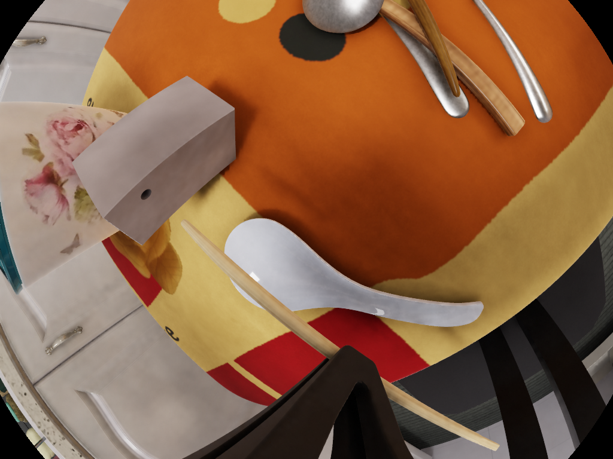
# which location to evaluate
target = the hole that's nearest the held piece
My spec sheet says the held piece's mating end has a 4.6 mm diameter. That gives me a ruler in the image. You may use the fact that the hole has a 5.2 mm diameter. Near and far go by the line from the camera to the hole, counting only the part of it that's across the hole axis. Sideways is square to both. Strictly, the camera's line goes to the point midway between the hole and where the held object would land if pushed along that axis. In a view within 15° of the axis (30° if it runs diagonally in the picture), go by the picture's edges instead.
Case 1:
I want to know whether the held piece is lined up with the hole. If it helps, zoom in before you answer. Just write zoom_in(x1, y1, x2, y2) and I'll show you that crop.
zoom_in(120, 150, 240, 270)
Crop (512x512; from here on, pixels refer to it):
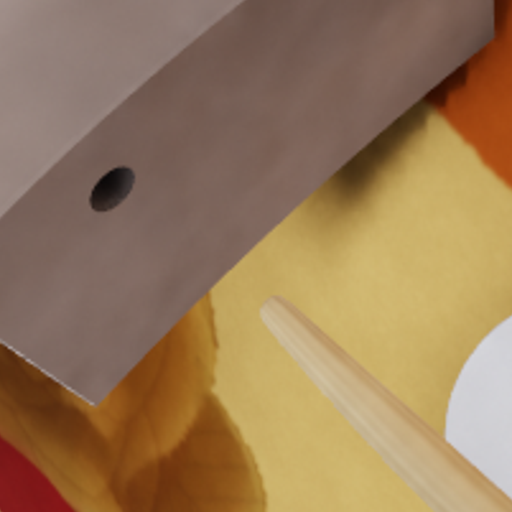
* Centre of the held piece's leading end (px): (268, 304)
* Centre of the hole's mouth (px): (112, 189)
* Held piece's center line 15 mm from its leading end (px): (389, 426)
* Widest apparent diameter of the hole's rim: 56 px
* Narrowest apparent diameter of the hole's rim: 32 px
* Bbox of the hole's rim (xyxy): [89, 166, 134, 212]
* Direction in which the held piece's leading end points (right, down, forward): [-0.76, -0.65, 0.04]
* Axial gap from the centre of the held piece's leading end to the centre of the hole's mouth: 21.7 mm
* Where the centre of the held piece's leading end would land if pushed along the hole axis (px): (129, 149)

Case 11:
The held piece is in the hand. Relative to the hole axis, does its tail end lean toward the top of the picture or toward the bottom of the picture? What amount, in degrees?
0 degrees

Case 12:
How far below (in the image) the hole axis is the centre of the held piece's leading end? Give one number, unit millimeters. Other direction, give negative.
-3.6

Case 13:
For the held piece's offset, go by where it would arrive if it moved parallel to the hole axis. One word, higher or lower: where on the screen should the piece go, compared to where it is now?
lower

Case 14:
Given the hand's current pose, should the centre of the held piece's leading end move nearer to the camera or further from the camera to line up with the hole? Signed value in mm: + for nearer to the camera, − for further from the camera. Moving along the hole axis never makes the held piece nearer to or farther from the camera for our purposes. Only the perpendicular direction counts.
-2.6

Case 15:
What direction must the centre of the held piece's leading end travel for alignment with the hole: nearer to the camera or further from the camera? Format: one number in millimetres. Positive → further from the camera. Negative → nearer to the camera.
+2.6
